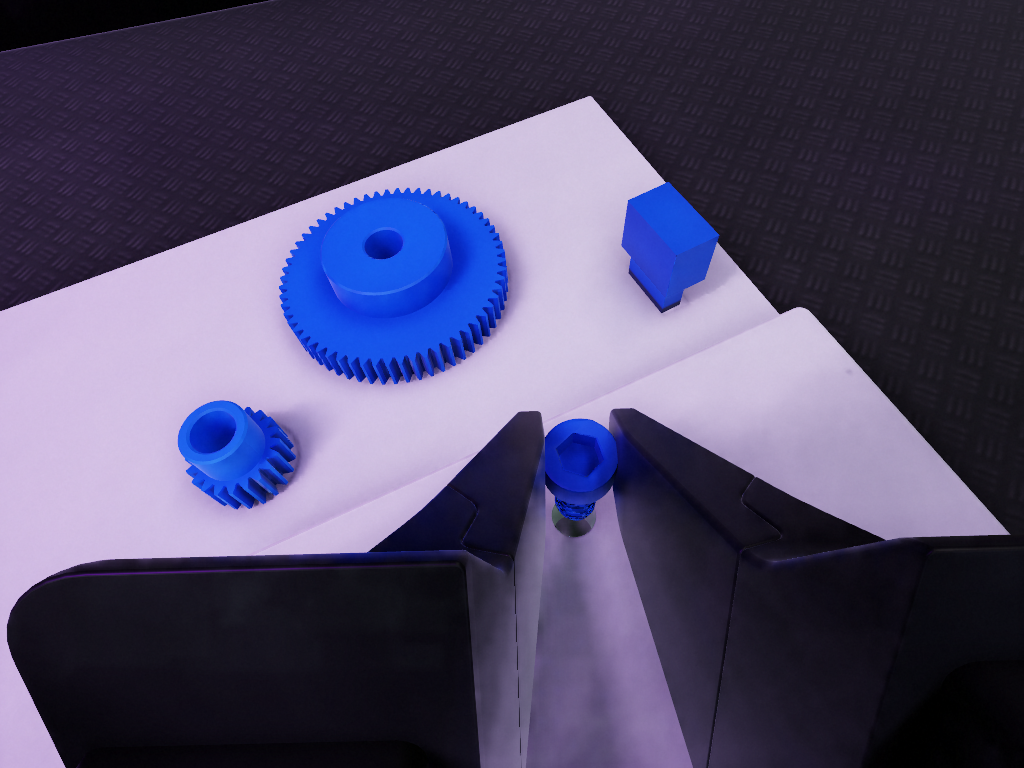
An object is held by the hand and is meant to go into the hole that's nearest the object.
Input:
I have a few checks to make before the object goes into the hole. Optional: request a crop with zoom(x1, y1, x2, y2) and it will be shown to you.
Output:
zoom(500, 390, 660, 550)
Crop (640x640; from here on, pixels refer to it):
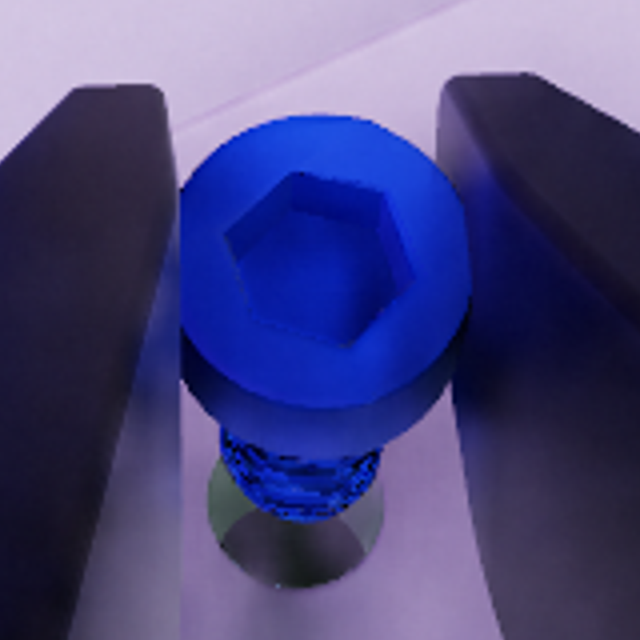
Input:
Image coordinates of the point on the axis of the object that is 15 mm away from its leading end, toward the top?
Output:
[305, 356]
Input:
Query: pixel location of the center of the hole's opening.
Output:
[295, 500]
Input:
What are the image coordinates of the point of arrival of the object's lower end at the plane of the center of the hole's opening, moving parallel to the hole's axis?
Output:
[298, 465]
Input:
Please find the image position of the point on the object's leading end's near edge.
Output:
[295, 523]
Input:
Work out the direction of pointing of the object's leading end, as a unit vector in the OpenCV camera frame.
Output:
[0.07, 0.43, 0.90]
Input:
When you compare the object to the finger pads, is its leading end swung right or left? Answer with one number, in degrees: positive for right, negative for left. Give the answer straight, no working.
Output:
3.1
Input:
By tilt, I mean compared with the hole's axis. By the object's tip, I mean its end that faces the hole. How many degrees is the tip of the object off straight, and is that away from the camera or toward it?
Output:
4.4°, away from the camera
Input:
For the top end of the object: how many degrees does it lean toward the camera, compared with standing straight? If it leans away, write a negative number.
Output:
+4.4°
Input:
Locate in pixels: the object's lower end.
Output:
[300, 441]
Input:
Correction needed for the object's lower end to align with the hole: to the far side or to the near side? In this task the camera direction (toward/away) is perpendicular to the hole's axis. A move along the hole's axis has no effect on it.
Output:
near side
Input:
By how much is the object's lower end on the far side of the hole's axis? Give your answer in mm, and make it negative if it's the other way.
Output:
1.9
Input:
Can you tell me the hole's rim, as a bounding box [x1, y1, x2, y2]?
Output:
[209, 417, 382, 585]
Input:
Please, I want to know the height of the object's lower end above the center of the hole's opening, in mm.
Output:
3.8
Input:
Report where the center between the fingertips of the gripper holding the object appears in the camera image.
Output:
[270, 193]
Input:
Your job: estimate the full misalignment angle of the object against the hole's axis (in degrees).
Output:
4.4
